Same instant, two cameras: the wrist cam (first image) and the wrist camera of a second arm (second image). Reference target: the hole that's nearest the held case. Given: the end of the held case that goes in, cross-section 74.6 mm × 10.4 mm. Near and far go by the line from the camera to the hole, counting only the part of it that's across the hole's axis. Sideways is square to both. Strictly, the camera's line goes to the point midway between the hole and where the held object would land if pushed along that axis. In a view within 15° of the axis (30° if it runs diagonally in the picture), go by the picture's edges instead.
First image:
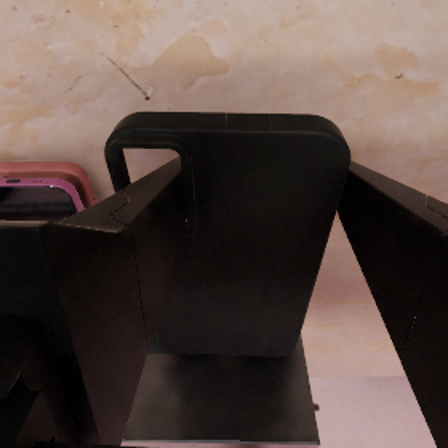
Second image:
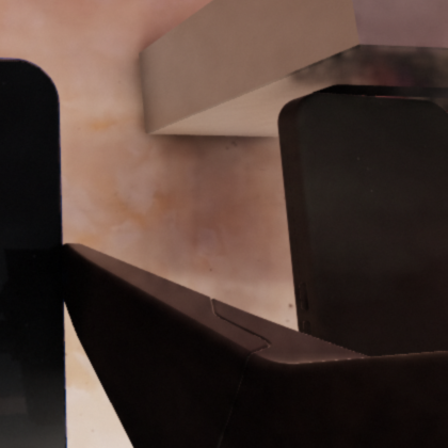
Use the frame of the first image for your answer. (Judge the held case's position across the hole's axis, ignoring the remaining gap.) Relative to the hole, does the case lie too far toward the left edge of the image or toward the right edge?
It lies too far toward the right edge.
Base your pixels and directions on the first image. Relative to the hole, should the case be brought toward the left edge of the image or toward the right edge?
It should be brought toward the left edge.
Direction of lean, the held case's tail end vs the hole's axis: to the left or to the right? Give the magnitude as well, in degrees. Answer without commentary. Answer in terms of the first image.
1 degree right
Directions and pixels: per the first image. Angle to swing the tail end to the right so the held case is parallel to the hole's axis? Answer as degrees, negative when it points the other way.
-1
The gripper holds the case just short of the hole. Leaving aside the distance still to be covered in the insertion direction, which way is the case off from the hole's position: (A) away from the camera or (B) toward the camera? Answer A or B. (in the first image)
B
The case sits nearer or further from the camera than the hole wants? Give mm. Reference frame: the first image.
Nearer, 8.2 mm.
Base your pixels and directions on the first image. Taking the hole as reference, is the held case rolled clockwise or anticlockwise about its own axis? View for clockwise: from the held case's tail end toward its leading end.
clockwise
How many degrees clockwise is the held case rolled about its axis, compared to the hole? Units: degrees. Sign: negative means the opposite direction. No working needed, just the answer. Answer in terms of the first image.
+2
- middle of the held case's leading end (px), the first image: [226, 344]
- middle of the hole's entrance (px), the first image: [187, 341]
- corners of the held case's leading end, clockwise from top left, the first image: [175, 331], [279, 336], [281, 358], [171, 352]
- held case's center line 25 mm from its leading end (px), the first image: [226, 323]
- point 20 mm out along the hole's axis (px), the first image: [183, 326]
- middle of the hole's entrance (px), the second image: [401, 91]
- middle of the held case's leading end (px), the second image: [362, 98]
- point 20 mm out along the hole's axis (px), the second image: [409, 135]
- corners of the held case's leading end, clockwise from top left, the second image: [287, 98], [310, 90], [439, 99], [410, 106]
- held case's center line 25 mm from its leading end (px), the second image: [369, 156]
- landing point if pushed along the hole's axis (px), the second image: [360, 87]
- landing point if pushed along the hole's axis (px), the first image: [226, 348]
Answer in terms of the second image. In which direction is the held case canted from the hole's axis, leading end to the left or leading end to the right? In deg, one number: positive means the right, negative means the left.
+1
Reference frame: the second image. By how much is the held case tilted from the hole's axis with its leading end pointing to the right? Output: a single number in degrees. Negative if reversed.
+1
